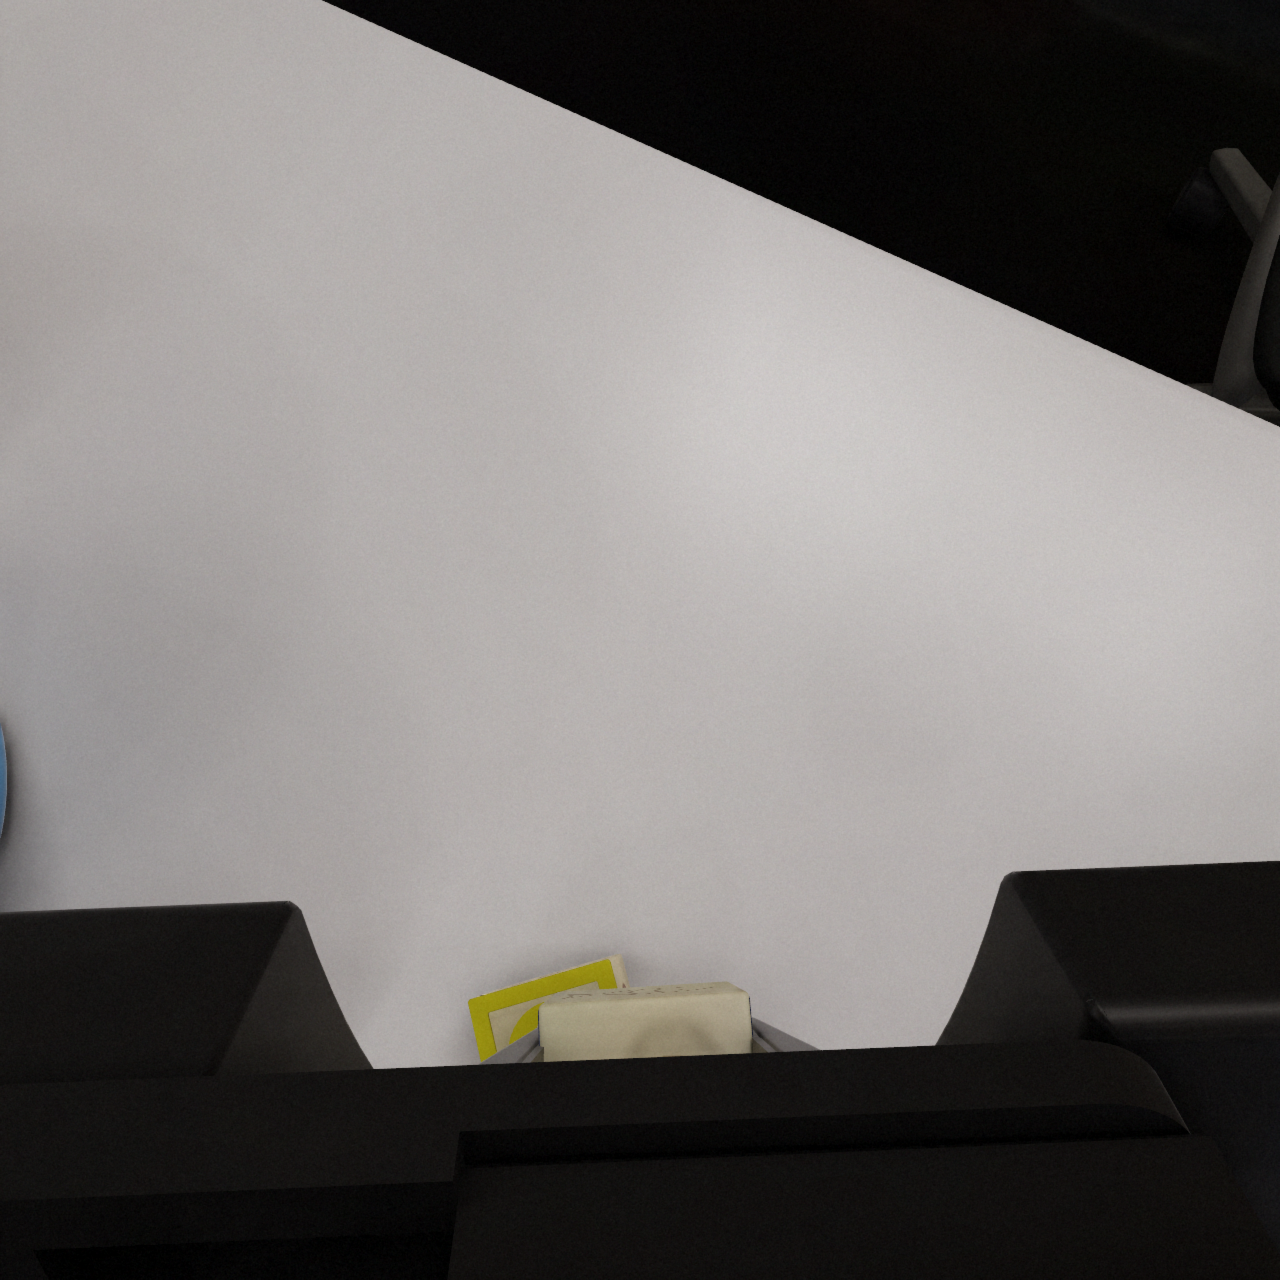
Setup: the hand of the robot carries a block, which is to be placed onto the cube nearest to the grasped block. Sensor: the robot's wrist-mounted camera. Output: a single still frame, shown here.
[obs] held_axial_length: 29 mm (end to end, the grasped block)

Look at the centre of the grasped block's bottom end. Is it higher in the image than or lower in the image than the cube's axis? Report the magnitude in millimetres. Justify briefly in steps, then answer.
Leading end at (648, 1082), cube at (556, 1055)
Gap along the axis ≈ 33.7 mm
Pushed straight on, it lands at (657, 1053)
Its miss has a component of 3.2 px toward the top of the picture
Scale that way ≈ 5.57 px/mm
Offset = 3.2 / 5.57 = 0.6 mm
Answer: 0.6 mm higher

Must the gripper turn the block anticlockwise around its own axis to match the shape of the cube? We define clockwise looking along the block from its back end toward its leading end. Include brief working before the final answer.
Across its leading end, its midline runs from (557, 1088) to (738, 1076)
Matched to the cube, that would run from (560, 1108) to (734, 1055)
So it's rolled about 12° clockwise
Answer: Yes

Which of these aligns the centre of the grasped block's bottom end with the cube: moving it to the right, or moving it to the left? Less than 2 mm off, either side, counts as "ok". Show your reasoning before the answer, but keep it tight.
Leading end at (648, 1082), cube at (556, 1055)
Gap along the axis ≈ 33.7 mm
Pushed straight on, it lands at (657, 1053)
Its miss has a component of 101.4 px to the right
Scale that way ≈ 5.17 px/mm
Offset = 101.4 / 5.17 = 19.6 mm
Answer: Left

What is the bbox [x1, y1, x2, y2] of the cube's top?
[466, 957, 650, 1158]

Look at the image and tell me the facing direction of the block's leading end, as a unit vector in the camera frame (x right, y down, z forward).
[0.00, 0.28, 0.96]

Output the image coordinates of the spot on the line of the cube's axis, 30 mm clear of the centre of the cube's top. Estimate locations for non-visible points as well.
(530, 1081)
